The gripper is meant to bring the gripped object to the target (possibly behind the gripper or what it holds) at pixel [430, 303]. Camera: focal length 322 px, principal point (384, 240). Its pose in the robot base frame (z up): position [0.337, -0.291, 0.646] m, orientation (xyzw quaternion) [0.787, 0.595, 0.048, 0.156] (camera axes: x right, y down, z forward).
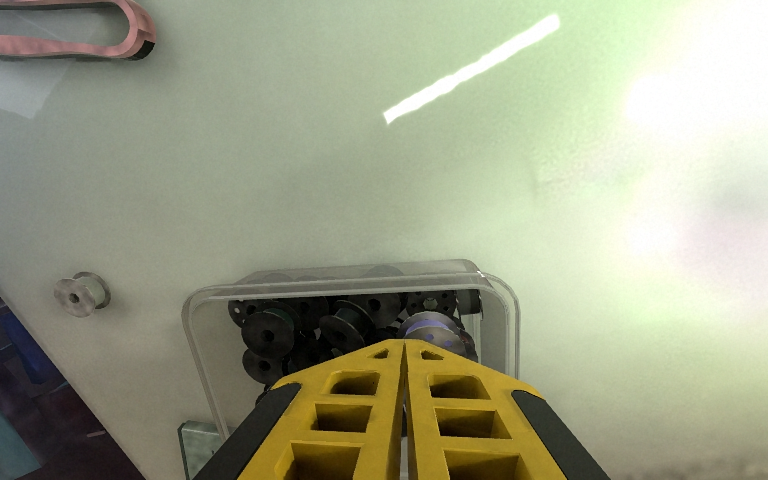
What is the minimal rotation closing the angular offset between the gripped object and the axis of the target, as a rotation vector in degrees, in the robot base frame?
[4, 0, 0]
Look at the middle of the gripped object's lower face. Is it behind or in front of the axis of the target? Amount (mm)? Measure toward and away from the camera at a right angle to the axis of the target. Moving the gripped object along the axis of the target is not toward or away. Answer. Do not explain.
in front, 2.6 mm
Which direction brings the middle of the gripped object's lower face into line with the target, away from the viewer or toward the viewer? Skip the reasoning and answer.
away
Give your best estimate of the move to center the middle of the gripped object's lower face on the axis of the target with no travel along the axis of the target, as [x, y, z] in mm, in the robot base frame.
[2.8, 0.7, 0.0]
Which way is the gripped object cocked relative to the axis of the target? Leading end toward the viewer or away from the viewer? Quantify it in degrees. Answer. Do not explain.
away, 1°
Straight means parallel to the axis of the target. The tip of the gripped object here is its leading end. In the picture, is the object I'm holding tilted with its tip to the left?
Yes
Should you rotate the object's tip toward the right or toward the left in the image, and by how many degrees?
Toward the right, 4°
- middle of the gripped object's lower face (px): (428, 340)
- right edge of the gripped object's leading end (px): (461, 338)
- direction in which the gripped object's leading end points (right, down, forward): [0.04, -0.29, 0.96]
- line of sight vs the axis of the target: 29°
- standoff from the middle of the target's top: 28.7 mm
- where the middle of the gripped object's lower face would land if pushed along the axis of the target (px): (427, 298)
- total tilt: 4°
